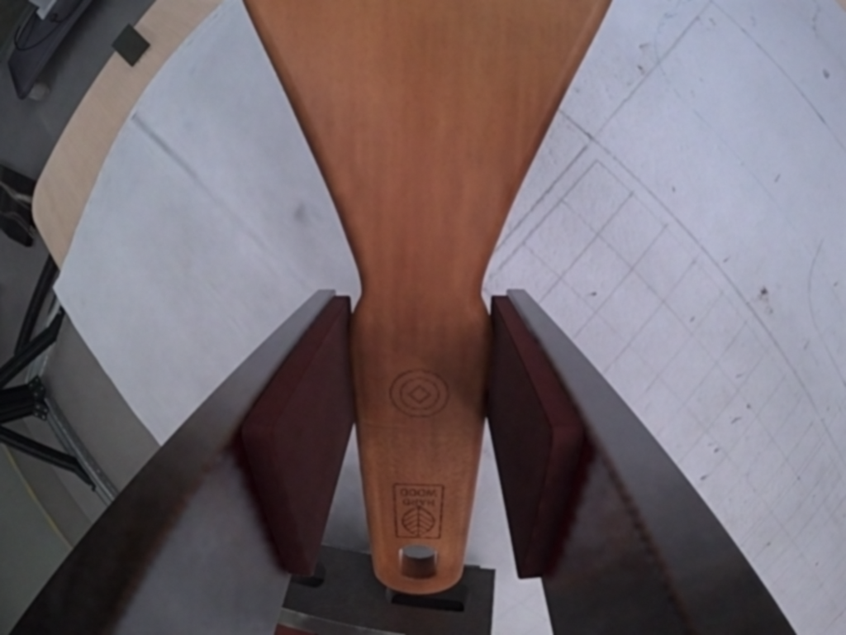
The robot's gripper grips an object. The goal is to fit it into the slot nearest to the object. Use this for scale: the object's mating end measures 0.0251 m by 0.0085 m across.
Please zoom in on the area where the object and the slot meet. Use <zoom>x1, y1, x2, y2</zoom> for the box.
<zoom>250, 345, 540, 635</zoom>
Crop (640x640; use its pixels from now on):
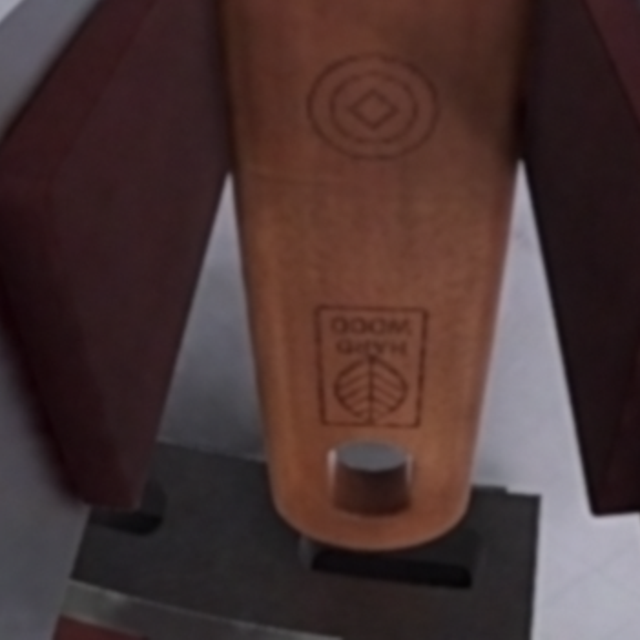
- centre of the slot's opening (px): (392,551)
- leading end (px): (370,530)
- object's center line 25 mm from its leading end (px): (371,438)
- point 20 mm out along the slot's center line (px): (396,509)
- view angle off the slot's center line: 16°
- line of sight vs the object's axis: 27°
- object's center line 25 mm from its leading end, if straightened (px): (370,469)
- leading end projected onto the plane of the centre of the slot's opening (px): (370,536)

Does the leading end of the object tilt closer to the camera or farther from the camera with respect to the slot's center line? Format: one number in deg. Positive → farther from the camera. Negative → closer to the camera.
-10

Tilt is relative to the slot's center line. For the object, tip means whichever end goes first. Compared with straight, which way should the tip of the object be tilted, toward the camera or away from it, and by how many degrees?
Away from the camera, 10°

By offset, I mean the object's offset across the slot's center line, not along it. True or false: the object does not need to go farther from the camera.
True

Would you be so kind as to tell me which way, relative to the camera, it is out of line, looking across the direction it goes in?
Away from the camera

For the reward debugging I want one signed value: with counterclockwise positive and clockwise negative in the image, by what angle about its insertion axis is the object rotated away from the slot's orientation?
6°

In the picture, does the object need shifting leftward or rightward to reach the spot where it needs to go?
It needs shifting rightward.

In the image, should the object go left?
No
